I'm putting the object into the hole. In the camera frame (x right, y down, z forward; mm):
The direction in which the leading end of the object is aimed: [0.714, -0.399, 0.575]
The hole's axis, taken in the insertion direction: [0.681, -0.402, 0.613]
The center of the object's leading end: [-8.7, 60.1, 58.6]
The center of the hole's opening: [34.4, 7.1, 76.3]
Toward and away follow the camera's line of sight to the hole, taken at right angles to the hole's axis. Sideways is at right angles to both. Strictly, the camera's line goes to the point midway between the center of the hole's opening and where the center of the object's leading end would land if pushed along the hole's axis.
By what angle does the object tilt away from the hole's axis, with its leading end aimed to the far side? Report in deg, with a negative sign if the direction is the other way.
-2

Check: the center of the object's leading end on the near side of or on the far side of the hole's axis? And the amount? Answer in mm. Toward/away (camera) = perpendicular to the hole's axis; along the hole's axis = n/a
34.0 mm to the far side

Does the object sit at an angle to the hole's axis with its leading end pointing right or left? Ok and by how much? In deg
2 deg right
